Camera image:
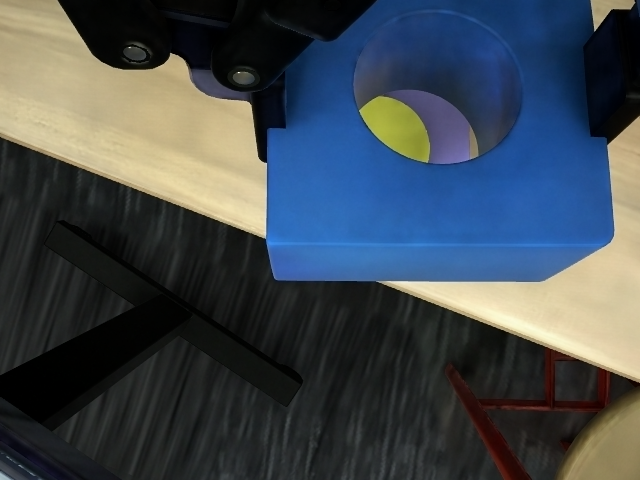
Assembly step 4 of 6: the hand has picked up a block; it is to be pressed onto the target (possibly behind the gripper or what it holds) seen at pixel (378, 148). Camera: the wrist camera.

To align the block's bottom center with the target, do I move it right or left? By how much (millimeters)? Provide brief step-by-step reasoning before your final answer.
Bottom at (409, 150), target at (378, 148)
Gap along the axis ≈ 53.8 mm
Pushed straight on, it lands at (404, 157)
Its miss has a component of 25.5 px right
Scale that way ≈ 2.72 px/mm
Offset = 25.5 / 2.72 = 9.4 mm
Final answer: left, 9.4 mm
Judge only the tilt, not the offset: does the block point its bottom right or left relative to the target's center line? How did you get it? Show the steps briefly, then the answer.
Bottom at (409, 150)
30 mm back along its center line: (430, 101)
If it were straight, that would be at (414, 144)
The difference has a component of 15.7 px right
At about 4.27 px/mm, that's 15.7 / 4.27 = 3.7 mm
Its tail end leans asin(3.7 / 30) = 7° that way, so its bottom points left
Final answer: left
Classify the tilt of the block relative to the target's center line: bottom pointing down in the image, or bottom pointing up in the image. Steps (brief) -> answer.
Bottom at (409, 150)
30 mm back along its center line: (430, 101)
If it were straight, that would be at (414, 144)
The difference has a component of 44.1 px up in the image
At about 4.27 px/mm, that's 44.1 / 4.27 = 10.3 mm
Its tail end leans asin(10.3 / 30) = 20° that way, so its bottom points down in the image
Final answer: down
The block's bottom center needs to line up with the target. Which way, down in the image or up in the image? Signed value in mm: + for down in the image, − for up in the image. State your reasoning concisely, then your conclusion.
Bottom at (409, 150), target at (378, 148)
Gap along the axis ≈ 53.8 mm
Pushed straight on, it lands at (404, 157)
Its miss has a component of 9.2 px down in the image
Scale that way ≈ 2.73 px/mm
Offset = 9.2 / 2.73 = 3.4 mm
Final answer: -3.4
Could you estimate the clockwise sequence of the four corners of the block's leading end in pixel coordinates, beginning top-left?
(278, 30), (530, 34), (554, 282), (273, 281)
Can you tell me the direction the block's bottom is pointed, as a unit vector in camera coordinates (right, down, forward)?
[-0.03, 0.25, 0.97]
